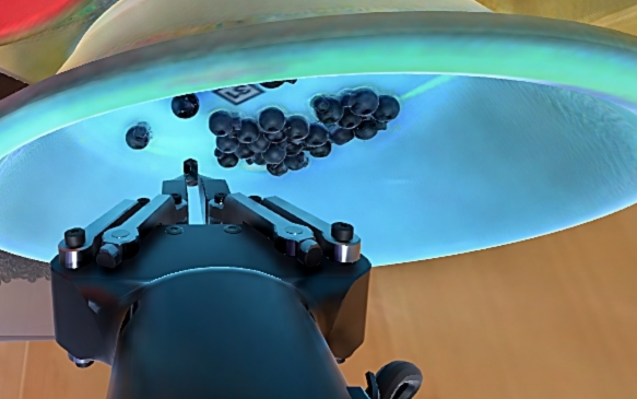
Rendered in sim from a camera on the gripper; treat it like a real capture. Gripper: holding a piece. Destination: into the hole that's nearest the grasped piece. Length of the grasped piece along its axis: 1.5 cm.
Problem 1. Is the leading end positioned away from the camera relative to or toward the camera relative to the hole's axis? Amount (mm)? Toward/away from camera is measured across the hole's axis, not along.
Toward, 1.7 mm

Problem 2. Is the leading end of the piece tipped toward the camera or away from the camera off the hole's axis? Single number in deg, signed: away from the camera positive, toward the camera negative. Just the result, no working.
+4

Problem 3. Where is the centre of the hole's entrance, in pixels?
(185, 114)

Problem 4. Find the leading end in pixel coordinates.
(190, 159)

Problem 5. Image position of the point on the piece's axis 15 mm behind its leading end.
(191, 182)

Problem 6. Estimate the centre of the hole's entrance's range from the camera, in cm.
25.2 cm

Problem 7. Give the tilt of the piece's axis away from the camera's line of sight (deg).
63°

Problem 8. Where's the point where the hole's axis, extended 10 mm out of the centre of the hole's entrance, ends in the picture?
(186, 128)

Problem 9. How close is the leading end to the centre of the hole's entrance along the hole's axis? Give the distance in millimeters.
30.9 mm

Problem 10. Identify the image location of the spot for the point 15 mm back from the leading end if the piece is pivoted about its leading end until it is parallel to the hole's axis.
(191, 183)

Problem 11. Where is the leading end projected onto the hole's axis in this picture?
(187, 160)

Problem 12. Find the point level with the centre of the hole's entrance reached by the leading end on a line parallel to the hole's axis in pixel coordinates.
(188, 113)

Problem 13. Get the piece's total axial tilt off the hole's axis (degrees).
4°
